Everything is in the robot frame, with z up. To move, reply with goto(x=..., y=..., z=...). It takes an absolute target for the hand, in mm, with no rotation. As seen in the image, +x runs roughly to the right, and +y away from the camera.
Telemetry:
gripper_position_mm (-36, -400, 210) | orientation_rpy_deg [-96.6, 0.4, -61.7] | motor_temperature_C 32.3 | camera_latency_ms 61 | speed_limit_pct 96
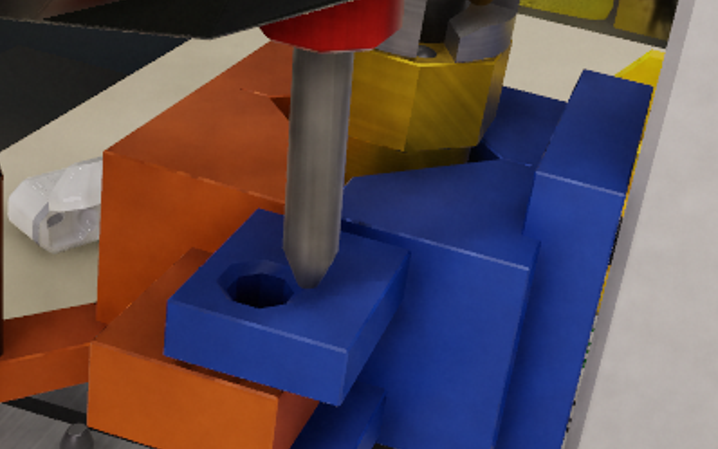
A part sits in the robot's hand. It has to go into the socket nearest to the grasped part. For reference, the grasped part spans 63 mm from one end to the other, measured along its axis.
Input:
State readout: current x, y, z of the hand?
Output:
(-36, -400, 210)

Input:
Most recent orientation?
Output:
[-96.6, 0.4, -61.7]

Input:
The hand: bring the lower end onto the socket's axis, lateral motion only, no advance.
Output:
goto(x=-42, y=-400, z=210)
